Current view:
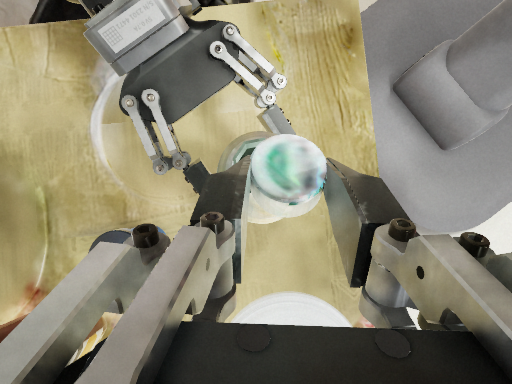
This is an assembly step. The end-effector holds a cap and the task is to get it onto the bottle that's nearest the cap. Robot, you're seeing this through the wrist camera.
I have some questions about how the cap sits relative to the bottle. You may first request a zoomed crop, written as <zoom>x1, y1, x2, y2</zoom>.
<zoom>190, 60, 370, 240</zoom>
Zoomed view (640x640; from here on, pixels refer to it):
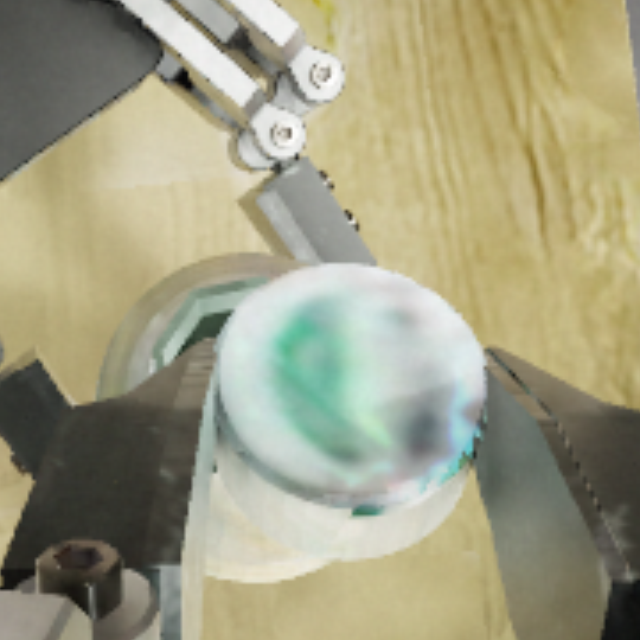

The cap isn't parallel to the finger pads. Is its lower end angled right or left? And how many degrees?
0 deg

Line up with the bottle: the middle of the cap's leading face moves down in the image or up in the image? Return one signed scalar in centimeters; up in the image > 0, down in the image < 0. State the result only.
+1.14

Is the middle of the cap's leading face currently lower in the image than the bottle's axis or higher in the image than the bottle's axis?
lower

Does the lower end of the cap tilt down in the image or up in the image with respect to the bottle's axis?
down
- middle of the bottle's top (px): (244, 367)
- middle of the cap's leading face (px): (340, 441)
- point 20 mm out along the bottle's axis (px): (242, 342)
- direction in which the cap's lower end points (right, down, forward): [0.00, 0.46, 0.89]

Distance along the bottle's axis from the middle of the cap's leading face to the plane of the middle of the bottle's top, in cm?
Unclear from nearly end-on: probably 1.50 to 3.10 cm. A look from the side would help.
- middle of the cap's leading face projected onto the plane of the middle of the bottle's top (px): (330, 452)
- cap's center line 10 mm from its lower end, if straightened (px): (346, 433)
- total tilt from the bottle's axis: 24 deg
